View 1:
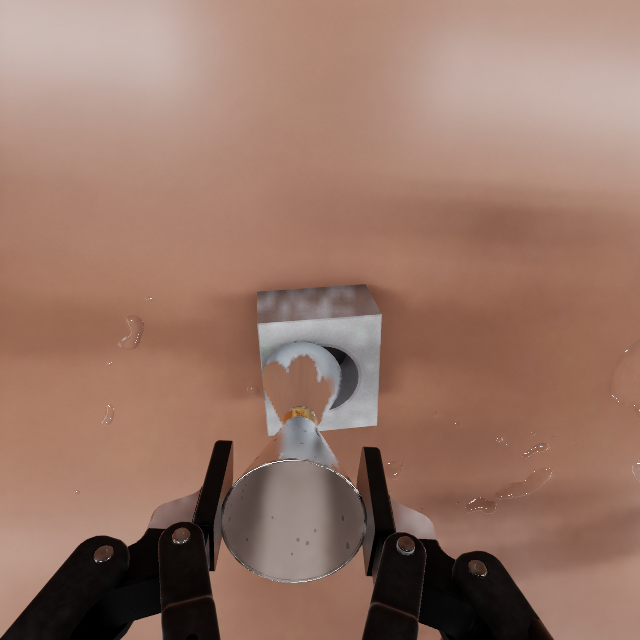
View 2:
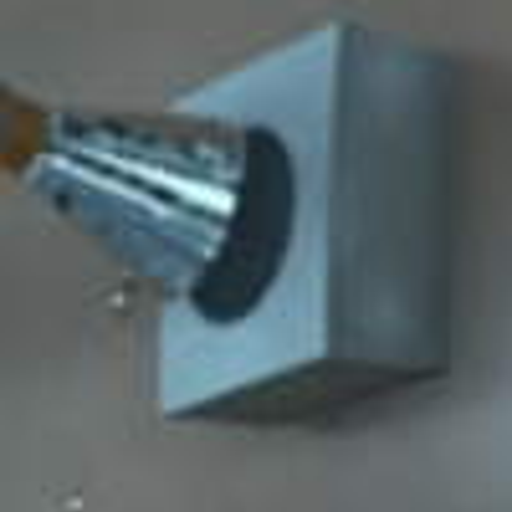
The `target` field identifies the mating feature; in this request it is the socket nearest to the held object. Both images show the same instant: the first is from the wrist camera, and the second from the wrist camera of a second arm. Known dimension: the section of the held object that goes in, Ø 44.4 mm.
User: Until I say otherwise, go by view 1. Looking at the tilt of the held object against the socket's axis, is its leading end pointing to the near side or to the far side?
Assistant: far side
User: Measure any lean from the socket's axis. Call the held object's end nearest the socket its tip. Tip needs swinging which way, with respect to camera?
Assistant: Toward the camera.
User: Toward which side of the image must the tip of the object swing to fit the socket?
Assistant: Left
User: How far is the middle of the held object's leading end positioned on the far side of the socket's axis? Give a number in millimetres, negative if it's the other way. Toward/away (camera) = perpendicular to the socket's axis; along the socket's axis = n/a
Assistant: -7.0
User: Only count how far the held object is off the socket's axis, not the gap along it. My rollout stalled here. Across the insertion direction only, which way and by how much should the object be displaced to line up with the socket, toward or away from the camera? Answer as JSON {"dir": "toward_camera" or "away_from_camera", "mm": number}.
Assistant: {"dir": "away_from_camera", "mm": 7.0}
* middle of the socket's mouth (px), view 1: (319,380)
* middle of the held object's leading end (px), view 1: (302,379)
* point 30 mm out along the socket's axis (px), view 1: (326,413)
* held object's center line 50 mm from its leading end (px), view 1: (299,423)
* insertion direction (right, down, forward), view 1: [-0.12, -0.46, 0.88]
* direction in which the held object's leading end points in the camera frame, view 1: [-0.01, -0.28, 0.96]
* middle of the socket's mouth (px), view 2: (237,226)
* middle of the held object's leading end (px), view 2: (195,209)
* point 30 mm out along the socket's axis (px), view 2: (144,208)
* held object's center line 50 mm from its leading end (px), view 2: (31,142)
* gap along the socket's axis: 6.2 mm
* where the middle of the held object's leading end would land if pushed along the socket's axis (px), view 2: (213,212)
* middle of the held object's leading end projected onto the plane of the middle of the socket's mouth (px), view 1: (301,373)
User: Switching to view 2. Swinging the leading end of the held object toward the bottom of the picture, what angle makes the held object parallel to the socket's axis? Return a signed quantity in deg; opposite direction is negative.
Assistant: -9
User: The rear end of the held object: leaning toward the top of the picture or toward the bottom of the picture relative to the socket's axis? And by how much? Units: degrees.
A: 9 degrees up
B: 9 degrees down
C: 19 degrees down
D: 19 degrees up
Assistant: A
